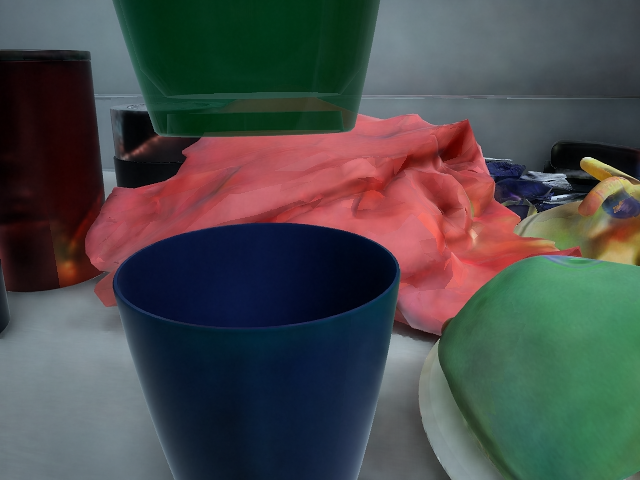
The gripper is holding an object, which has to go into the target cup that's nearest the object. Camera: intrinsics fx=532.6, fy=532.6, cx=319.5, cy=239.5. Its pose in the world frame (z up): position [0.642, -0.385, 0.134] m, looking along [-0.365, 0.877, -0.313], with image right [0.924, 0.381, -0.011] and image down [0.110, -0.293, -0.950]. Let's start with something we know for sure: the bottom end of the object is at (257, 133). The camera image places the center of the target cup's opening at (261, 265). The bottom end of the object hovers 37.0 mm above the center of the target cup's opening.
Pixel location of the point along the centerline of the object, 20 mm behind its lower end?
(253, 51)
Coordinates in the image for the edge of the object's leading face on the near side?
(257, 136)
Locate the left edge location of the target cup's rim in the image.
(122, 272)
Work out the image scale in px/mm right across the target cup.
3.6
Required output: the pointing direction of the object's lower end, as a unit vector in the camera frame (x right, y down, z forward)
[0.02, 0.97, 0.23]
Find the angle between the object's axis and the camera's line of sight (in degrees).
88°
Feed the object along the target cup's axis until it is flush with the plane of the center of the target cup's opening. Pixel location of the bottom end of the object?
(263, 265)
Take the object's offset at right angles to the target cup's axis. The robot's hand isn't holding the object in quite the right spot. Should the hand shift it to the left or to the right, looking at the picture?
It should shift it to the left.
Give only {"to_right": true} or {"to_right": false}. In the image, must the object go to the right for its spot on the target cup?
{"to_right": false}
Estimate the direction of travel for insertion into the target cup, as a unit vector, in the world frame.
[0.00, 0.00, -1.00]
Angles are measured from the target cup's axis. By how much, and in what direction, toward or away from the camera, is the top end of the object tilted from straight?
5° away from the camera
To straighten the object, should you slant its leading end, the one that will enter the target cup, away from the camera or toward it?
away
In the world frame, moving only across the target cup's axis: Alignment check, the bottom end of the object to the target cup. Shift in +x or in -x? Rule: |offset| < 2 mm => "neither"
neither
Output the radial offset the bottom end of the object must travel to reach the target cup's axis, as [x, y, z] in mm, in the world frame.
[-0.8, 0.0, 0.0]
